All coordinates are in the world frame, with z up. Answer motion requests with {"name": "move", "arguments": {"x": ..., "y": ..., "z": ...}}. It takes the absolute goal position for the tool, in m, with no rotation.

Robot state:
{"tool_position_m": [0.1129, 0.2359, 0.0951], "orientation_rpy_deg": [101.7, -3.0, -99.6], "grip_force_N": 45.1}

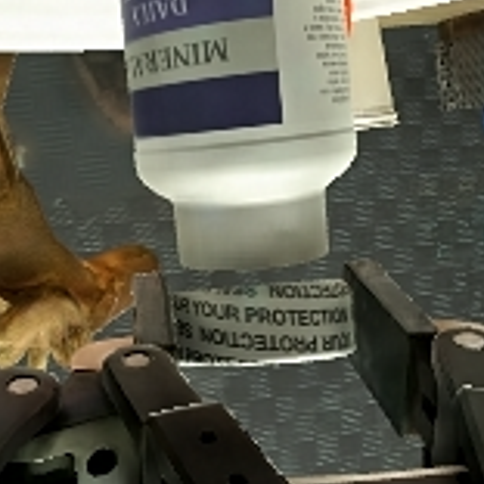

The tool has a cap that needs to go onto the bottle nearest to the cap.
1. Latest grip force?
45.1 N
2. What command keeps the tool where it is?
{"name": "move", "arguments": {"x": 0.1129, "y": 0.2359, "z": 0.0951}}
